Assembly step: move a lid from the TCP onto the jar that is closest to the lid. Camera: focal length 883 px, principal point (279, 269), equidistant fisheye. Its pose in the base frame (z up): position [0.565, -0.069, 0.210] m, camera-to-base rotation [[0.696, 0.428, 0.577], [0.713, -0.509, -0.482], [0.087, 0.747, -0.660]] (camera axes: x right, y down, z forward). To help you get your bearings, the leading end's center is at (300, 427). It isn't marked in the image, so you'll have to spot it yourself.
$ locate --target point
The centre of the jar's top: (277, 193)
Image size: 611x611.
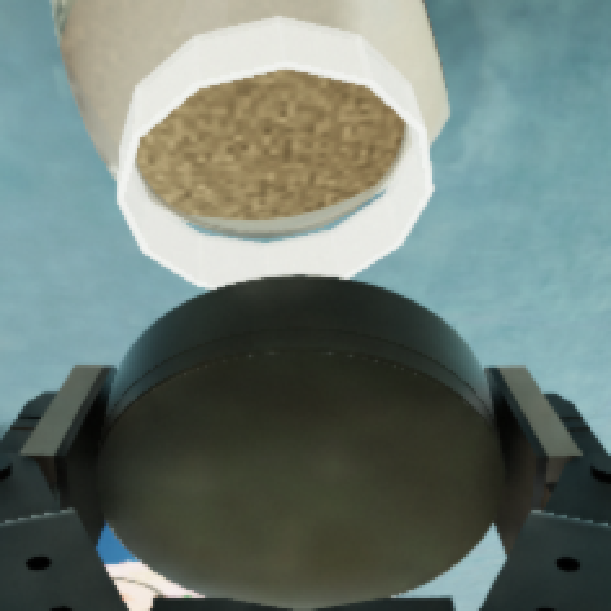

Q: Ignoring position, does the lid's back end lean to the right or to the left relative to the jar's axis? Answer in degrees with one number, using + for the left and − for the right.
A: 5
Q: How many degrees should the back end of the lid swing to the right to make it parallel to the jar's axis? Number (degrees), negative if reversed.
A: 5
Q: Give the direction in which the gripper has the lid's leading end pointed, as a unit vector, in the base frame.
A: [0.23, -0.08, -0.97]
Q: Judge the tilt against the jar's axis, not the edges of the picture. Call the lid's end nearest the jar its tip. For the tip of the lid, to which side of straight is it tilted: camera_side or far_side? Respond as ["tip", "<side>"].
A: ["tip", "far_side"]
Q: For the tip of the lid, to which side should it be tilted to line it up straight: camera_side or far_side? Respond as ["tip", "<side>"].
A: ["tip", "camera_side"]
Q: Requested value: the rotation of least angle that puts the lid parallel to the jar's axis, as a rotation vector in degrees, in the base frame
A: [5, 13, 0]
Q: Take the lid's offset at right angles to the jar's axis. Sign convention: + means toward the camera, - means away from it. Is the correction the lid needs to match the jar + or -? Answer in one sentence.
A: The correction is +.
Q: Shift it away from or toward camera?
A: Toward
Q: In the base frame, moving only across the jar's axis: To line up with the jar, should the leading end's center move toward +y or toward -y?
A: +y
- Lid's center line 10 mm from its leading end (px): (300, 471)
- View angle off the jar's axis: 44°
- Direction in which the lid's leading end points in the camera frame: [0.02, -0.58, 0.81]
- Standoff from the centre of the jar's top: 38.7 mm
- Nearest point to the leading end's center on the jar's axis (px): (299, 367)
